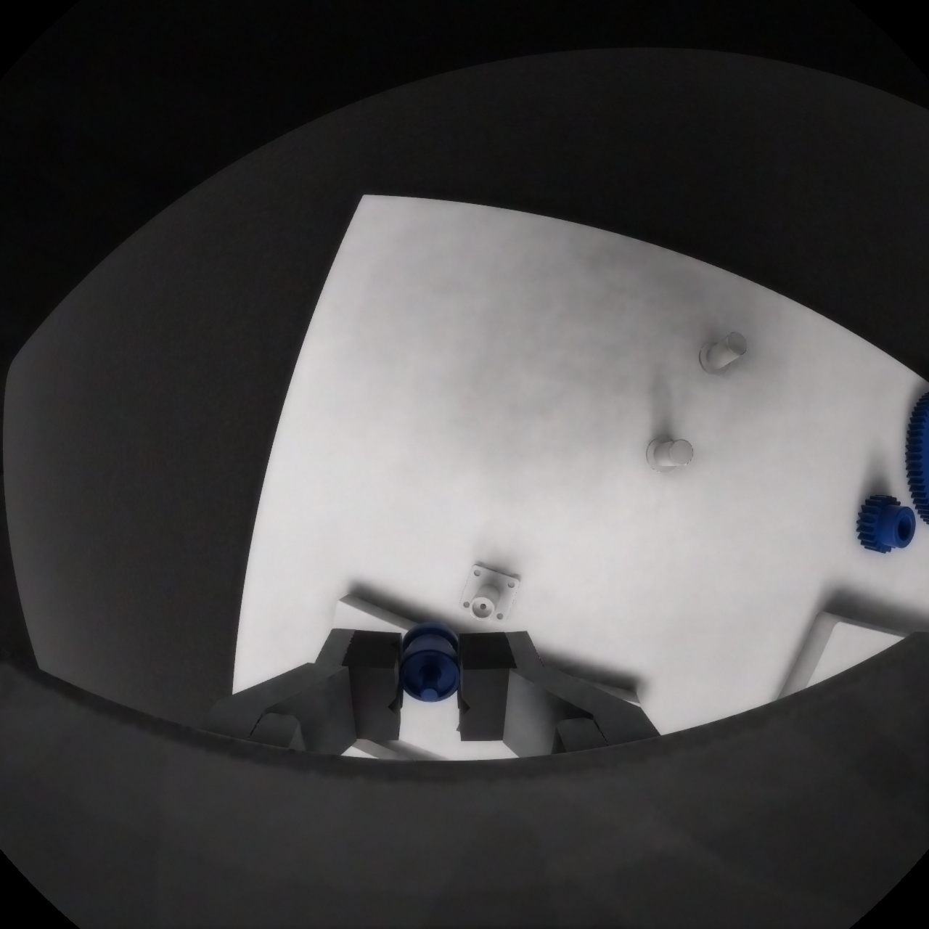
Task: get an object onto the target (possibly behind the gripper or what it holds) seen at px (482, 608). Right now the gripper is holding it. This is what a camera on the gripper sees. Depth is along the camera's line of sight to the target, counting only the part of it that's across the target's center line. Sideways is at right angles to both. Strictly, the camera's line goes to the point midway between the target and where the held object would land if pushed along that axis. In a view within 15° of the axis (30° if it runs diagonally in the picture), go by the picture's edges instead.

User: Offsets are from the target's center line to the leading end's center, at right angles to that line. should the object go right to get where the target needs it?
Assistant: yes
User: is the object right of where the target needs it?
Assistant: no
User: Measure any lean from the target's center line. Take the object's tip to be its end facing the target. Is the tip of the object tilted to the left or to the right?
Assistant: The tip is tilted to the left.
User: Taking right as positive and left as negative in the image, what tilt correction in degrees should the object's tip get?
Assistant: 13°
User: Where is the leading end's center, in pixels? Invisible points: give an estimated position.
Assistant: [430, 648]
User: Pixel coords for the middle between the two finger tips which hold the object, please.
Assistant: [430, 657]
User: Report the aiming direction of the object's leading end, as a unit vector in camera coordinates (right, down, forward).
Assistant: [-0.07, 0.01, 1.00]
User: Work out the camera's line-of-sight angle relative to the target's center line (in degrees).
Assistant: 21 degrees
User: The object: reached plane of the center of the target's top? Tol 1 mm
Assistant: no
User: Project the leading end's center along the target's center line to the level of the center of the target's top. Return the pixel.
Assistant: [459, 606]
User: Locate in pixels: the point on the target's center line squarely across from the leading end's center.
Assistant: [460, 652]
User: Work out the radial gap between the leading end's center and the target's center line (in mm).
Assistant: 7.2 mm
